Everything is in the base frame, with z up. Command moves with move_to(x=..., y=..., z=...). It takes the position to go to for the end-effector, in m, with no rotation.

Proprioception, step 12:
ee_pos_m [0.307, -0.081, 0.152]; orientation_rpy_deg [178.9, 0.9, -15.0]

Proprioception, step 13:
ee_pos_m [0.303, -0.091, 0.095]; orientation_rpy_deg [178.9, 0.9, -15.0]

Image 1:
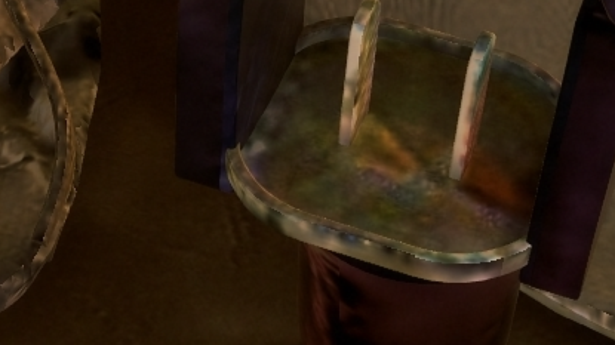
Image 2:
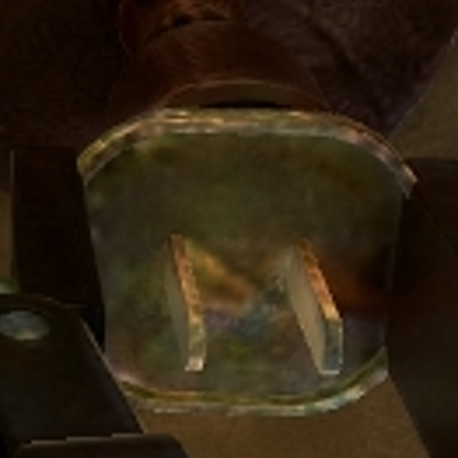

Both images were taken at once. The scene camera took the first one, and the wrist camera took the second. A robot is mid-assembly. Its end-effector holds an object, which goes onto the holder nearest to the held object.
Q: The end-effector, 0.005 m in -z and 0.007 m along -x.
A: move_to(x=0.296, y=-0.091, z=0.090)
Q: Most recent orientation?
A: [178.9, 0.9, -15.0]
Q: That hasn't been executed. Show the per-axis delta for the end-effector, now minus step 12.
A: [-0.004, -0.010, -0.057]
